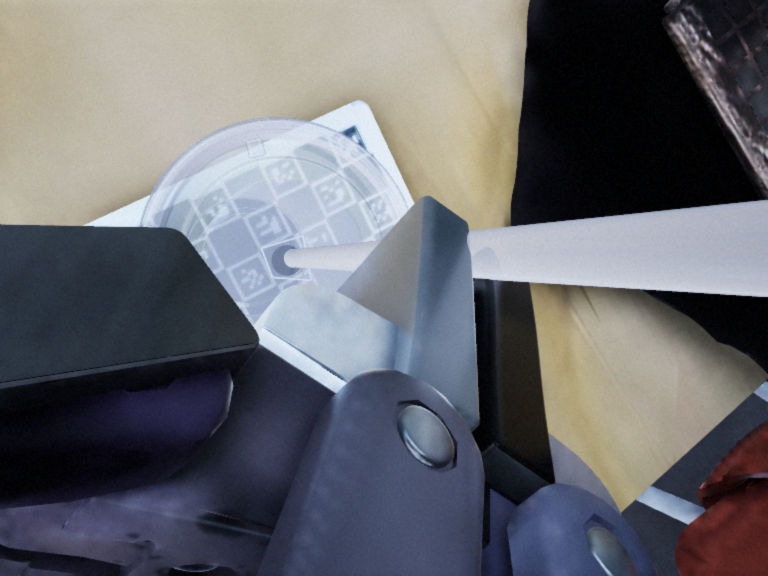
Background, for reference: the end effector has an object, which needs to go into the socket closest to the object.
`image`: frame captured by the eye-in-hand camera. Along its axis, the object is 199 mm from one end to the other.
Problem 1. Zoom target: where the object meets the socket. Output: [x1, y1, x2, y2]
[220, 210, 320, 310]
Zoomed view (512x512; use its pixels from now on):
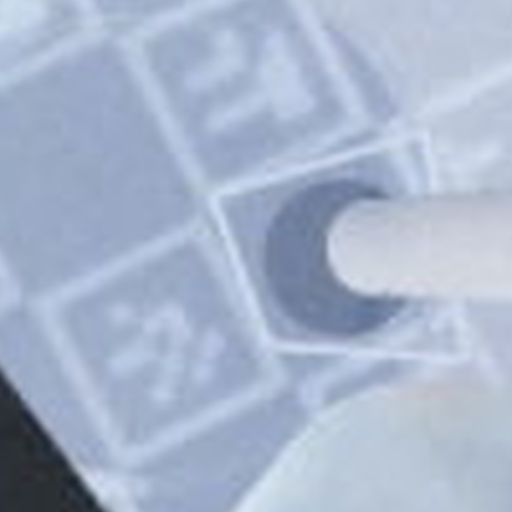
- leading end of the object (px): [375, 247]
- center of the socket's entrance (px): [366, 253]
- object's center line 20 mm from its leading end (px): [427, 246]
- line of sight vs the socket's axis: 9°
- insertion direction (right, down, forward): [-0.29, -0.04, 0.96]
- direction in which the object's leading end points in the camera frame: [-0.28, -0.04, 0.96]
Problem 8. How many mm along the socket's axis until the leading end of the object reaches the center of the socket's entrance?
Can't tell exactly from nearly end-on: roughly 0 to 25 mm. A look from the side would settle it.
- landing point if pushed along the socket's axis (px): [327, 246]
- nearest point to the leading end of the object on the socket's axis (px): [417, 255]
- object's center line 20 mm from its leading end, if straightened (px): [430, 248]
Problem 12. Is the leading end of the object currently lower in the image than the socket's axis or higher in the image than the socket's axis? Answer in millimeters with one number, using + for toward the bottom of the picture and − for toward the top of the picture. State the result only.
-0.5
